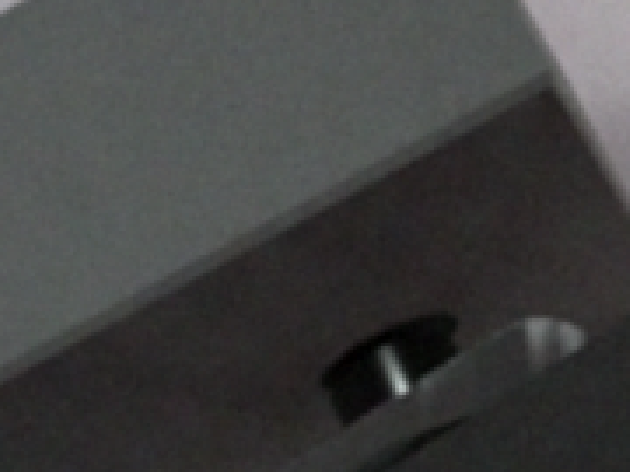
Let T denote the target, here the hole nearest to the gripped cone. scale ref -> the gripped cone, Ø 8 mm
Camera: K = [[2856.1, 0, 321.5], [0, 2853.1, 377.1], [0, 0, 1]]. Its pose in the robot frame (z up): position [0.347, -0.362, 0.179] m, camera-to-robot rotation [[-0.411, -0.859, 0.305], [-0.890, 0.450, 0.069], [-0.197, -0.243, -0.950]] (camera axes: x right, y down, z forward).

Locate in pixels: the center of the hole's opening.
(389, 353)
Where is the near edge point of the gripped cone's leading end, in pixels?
(379, 344)
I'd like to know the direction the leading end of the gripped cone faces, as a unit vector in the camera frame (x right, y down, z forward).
[-0.40, -0.82, 0.41]
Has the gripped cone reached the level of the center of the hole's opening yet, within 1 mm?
Yes
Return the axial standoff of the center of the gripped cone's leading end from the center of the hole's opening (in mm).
0
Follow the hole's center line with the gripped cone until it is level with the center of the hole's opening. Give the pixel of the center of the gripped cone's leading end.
(388, 362)
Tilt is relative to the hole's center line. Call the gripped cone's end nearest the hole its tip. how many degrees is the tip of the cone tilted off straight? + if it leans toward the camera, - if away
-6.4°
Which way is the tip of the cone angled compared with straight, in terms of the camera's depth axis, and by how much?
Away from the camera, 6.4°
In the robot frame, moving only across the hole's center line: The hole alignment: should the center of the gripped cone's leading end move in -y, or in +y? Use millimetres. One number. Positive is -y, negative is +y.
0
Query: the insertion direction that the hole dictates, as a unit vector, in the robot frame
[1.00, 0.00, 0.00]
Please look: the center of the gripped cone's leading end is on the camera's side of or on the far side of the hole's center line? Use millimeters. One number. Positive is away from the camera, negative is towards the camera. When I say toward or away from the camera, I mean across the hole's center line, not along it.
2
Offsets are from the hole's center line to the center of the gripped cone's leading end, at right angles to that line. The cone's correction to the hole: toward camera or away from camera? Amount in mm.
Toward camera, 2 mm.
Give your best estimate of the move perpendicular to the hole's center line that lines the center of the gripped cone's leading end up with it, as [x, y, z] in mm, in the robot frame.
[0.0, -0.4, 1.5]
